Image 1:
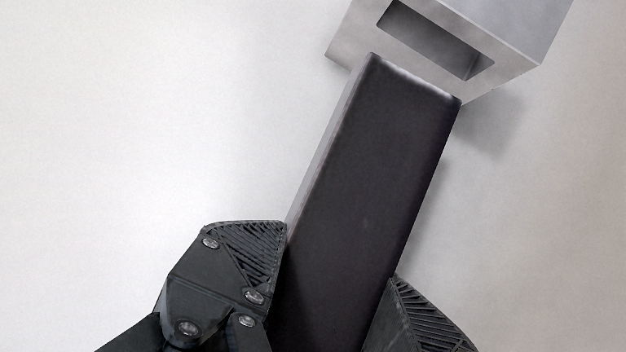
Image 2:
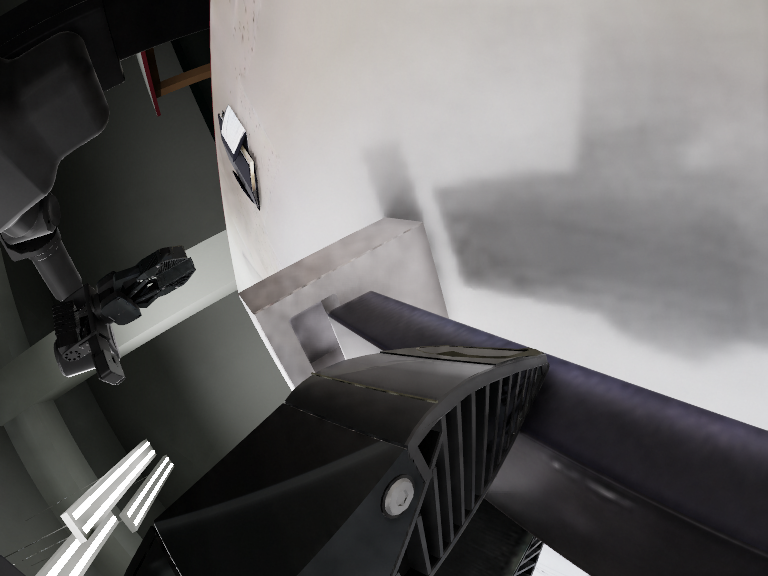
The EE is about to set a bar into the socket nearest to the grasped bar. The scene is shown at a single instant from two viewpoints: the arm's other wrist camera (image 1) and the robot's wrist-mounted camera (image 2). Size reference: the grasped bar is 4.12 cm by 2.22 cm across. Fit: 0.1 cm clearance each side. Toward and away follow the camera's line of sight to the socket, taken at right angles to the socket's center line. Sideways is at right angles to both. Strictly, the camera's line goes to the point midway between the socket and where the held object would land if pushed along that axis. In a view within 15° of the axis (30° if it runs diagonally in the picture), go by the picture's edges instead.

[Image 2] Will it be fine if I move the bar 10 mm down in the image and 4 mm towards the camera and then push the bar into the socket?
Not yet. Tilt the bar's tail end 6° away from the camera, pivoting on its leading end. Twist it 3° counterclockwise, as seen from its tail end. Then make that move, and slide it straight in.

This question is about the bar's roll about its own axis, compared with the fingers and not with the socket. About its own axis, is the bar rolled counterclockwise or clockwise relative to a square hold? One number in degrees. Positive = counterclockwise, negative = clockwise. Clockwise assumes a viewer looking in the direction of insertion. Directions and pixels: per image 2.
-5
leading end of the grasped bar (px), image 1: (406, 83)
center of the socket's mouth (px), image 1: (432, 43)
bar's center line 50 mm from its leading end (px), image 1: (357, 197)
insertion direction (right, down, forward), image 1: [0.49, -0.86, 0.15]
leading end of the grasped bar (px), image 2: (364, 342)
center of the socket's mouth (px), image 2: (330, 345)
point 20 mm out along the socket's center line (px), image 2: (350, 362)
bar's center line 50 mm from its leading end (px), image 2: (432, 385)
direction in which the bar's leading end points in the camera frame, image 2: [-0.48, -0.16, 0.86]
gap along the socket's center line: 14 mm
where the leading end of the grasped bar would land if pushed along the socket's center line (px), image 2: (349, 331)
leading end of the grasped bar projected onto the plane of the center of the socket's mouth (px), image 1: (422, 54)
